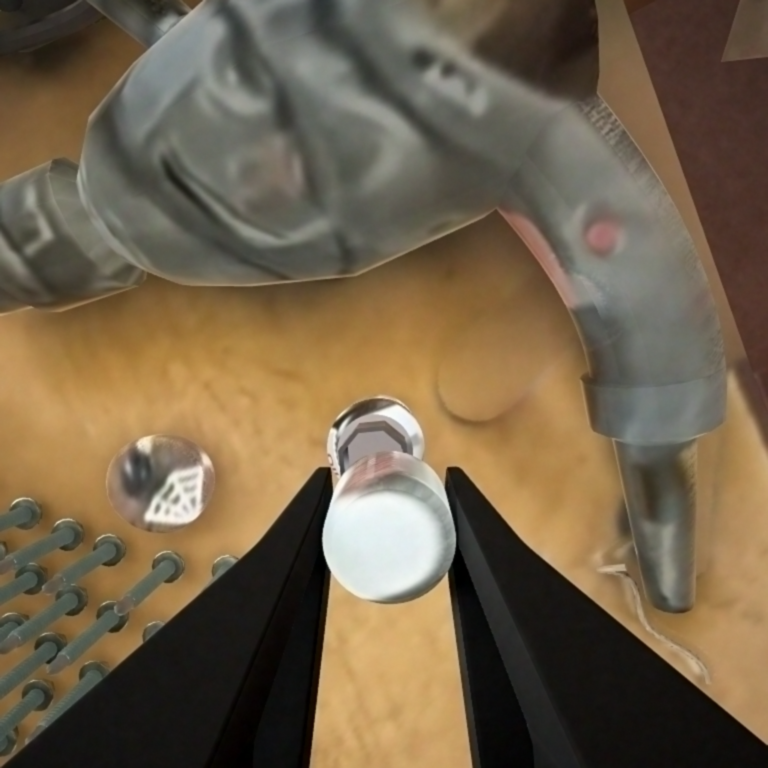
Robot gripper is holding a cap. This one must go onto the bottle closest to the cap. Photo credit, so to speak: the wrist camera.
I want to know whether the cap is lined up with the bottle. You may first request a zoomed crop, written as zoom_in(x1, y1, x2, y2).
zoom_in(280, 370, 520, 610)
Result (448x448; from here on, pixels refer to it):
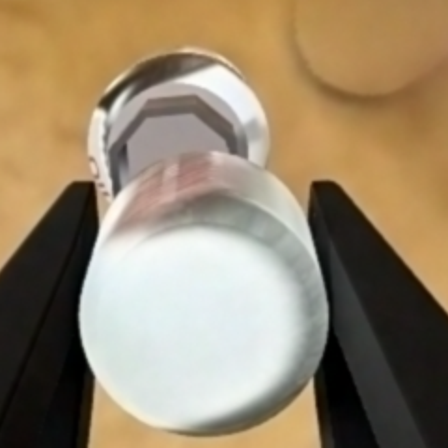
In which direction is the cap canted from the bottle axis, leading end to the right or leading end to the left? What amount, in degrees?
1° right
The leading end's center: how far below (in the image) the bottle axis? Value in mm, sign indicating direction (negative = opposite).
5.4
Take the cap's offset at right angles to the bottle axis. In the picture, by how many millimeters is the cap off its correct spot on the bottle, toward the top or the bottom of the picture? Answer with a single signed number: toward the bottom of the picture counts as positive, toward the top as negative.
+5.4 mm
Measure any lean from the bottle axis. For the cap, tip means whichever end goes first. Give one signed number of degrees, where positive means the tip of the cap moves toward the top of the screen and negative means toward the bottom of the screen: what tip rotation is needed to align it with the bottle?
-4
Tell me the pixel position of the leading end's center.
(204, 256)
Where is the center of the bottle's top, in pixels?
(174, 170)
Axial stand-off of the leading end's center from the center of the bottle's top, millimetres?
Hard to tell from nearly end-on: about 23 to 38 mm. A look from the side would settle it.
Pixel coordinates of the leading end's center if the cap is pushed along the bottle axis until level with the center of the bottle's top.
(203, 205)
